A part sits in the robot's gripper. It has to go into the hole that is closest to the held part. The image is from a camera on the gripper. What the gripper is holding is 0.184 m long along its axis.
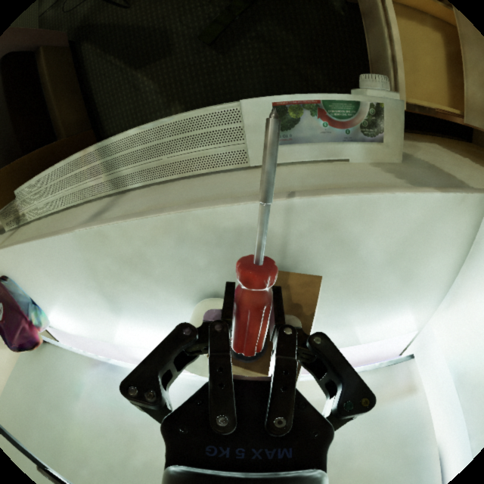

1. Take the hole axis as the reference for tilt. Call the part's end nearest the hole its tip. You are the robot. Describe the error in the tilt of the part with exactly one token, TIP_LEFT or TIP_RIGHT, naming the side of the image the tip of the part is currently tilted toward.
TIP_LEFT
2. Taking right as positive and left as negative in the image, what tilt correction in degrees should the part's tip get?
16°
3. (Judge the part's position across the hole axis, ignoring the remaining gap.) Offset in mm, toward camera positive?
1.8 mm
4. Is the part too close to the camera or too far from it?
Too close
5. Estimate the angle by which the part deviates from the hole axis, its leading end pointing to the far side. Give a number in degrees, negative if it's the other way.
-5
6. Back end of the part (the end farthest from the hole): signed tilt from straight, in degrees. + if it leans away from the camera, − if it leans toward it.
5°
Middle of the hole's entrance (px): (248, 345)
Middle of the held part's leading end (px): (247, 345)
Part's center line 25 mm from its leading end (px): (249, 327)
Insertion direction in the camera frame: [0.17, 0.81, 0.56]
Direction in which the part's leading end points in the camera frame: [-0.07, 0.90, 0.43]
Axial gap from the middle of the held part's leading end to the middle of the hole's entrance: 4.0 mm
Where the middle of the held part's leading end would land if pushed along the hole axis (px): (247, 347)
